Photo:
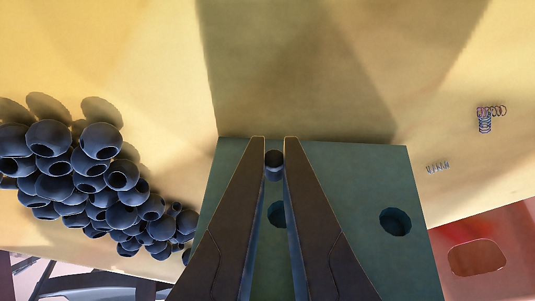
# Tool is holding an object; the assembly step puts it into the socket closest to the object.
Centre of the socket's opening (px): x=282, y=213
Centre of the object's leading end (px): x=274, y=172
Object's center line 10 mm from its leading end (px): x=274, y=161
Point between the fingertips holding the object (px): x=272, y=144
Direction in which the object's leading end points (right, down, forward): [0.04, 0.44, 0.90]
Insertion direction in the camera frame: [0.03, 0.61, 0.79]
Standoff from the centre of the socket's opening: 23.3 mm
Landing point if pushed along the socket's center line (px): x=275, y=202
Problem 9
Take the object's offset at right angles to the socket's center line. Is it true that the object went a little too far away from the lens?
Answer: Yes
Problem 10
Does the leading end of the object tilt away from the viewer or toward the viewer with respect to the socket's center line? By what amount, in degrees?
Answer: Away, 12°
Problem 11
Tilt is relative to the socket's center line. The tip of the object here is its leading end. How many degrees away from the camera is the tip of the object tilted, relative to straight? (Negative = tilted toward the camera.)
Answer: 12°
